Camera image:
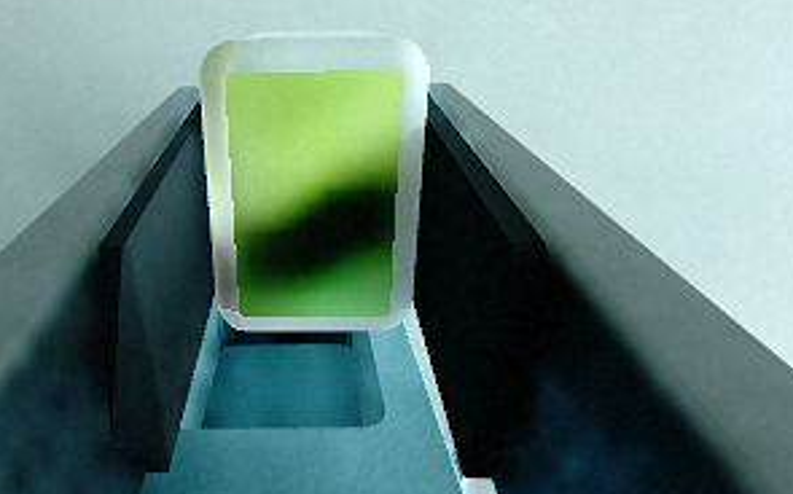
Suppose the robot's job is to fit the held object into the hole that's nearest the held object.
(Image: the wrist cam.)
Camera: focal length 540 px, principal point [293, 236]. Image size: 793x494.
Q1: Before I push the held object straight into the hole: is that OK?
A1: Not yet. Move the held object 7.4 mm left and 5.8 mm closer to the camera. Then slide it straight in.
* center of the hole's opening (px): [277, 319]
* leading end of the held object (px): [312, 260]
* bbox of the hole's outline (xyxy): [147, 256, 389, 429]
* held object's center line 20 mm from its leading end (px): [312, 164]
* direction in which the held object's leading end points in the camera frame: [0.02, 0.93, 0.37]
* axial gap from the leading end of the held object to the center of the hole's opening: 10.3 mm
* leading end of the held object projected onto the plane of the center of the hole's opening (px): [313, 304]
